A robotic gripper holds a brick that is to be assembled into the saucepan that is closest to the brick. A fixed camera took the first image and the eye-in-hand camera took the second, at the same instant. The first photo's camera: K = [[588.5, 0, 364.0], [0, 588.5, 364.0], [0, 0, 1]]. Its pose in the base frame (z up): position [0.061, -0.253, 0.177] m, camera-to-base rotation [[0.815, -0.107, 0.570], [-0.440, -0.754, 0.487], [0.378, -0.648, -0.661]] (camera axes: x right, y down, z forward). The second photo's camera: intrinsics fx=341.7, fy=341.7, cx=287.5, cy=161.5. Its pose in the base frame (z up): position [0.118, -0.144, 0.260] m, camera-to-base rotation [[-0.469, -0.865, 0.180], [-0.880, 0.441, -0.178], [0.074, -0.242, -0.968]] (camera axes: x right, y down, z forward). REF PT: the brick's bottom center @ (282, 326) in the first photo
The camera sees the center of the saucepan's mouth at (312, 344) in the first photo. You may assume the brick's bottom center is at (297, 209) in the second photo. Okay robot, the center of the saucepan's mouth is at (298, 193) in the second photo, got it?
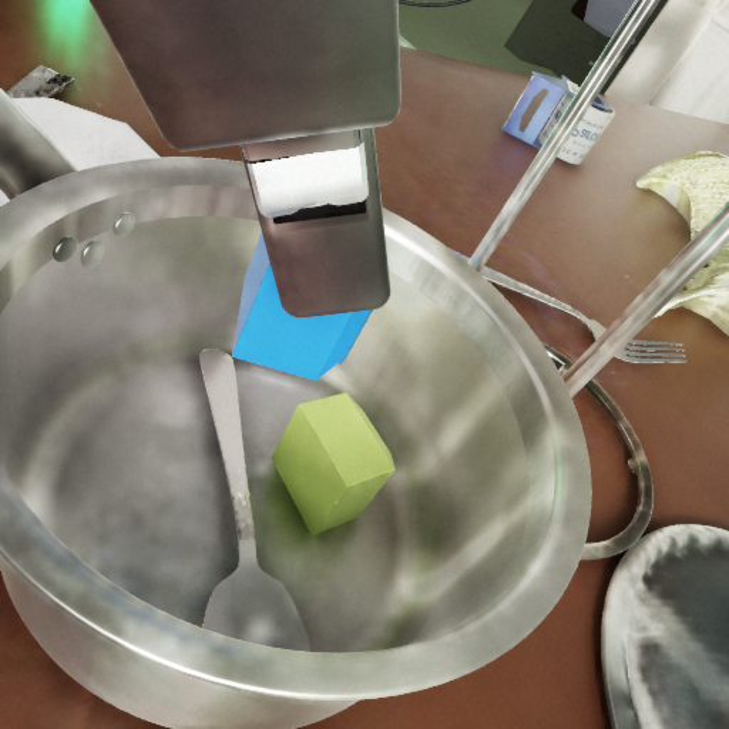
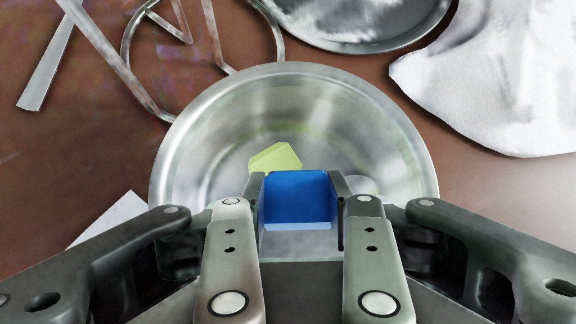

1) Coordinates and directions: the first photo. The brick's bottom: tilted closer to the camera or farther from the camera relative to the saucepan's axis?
closer
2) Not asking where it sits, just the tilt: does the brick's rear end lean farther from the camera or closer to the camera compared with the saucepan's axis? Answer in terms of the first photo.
farther
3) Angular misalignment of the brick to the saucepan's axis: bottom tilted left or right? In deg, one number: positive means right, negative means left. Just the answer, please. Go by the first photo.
-1
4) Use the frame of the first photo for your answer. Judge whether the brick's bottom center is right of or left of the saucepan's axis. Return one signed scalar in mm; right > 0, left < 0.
-8.4
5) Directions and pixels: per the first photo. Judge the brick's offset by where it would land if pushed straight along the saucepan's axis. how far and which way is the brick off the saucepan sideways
8.4 mm left
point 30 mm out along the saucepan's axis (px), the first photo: (358, 248)
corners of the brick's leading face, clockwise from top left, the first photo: (244, 276), (322, 301), (324, 384), (231, 357)
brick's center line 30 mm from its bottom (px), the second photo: (298, 198)
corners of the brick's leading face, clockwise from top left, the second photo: (267, 190), (327, 188), (330, 229), (267, 230)
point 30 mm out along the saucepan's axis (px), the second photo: (304, 183)
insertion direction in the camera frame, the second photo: [-0.07, 0.24, 0.97]
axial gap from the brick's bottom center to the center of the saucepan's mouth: 2.3 mm
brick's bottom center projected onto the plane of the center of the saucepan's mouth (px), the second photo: (297, 209)
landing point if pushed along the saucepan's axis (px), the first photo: (279, 333)
